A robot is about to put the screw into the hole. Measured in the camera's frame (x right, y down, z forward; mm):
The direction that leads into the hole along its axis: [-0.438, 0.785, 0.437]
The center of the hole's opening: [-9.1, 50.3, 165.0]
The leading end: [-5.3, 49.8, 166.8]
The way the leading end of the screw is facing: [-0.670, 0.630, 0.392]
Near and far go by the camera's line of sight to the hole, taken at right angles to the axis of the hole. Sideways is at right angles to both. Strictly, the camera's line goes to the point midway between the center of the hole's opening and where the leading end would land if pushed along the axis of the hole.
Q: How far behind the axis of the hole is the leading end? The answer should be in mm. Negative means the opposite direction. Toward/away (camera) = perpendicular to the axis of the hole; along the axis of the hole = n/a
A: +3.0
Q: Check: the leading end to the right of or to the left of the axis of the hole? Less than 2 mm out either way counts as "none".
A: right
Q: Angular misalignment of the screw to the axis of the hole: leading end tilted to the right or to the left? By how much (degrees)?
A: left, 16°
